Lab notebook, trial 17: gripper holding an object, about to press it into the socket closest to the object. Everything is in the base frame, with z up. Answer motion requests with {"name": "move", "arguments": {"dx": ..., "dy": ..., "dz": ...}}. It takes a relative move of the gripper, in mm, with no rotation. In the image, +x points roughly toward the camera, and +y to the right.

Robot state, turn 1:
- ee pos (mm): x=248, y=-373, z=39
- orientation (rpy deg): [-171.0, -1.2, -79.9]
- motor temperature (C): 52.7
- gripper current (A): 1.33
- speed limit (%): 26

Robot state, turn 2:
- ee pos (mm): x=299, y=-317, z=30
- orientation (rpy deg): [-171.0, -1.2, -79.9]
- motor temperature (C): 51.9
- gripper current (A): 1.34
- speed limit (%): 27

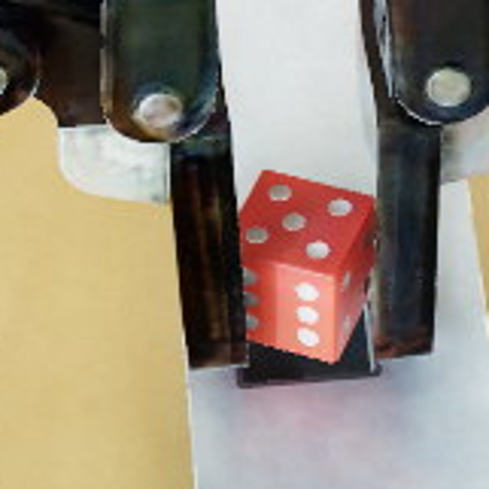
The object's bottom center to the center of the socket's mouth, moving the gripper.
{"name": "move", "arguments": {"dx": 0, "dy": 0, "dz": -3}}
